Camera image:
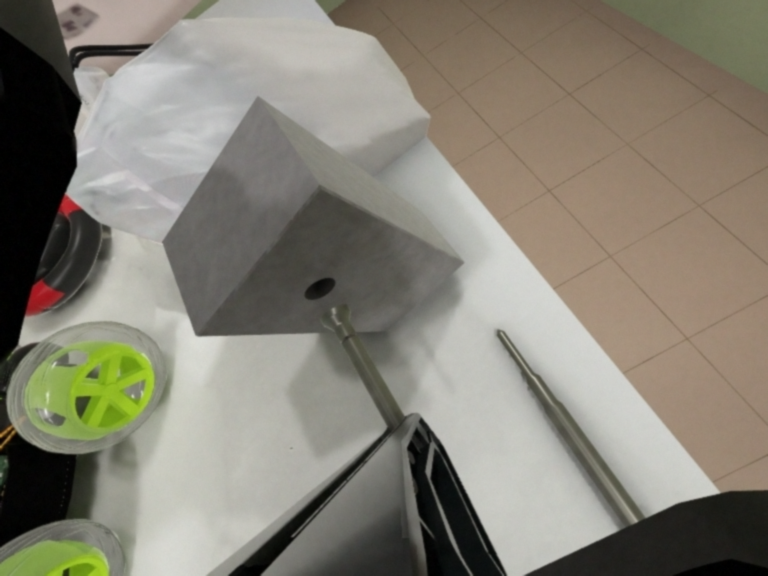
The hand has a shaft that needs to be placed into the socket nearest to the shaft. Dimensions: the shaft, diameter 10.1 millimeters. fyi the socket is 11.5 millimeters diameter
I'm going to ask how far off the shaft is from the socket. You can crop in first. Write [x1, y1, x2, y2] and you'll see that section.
[260, 240, 420, 400]
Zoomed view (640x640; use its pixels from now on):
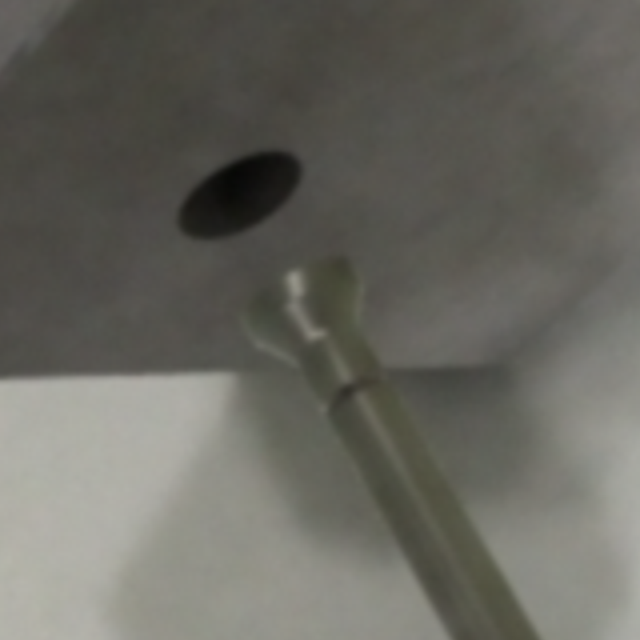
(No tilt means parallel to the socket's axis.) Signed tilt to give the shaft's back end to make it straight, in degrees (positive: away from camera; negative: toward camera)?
-7°
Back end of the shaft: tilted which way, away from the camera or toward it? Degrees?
Away from the camera, 7°
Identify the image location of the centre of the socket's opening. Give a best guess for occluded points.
(241, 196)
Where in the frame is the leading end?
(294, 286)
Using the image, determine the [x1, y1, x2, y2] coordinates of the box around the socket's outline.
[178, 150, 301, 240]
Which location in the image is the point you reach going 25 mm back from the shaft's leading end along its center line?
(447, 555)
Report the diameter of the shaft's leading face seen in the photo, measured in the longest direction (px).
124 px
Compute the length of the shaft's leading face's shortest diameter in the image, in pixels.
36 px
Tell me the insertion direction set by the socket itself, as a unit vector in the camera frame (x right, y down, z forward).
[-0.52, -0.76, 0.40]
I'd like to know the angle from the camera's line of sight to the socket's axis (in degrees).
61 deg
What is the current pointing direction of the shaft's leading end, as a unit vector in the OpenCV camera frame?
[-0.52, -0.81, 0.28]
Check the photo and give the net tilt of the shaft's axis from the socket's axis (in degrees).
7 deg
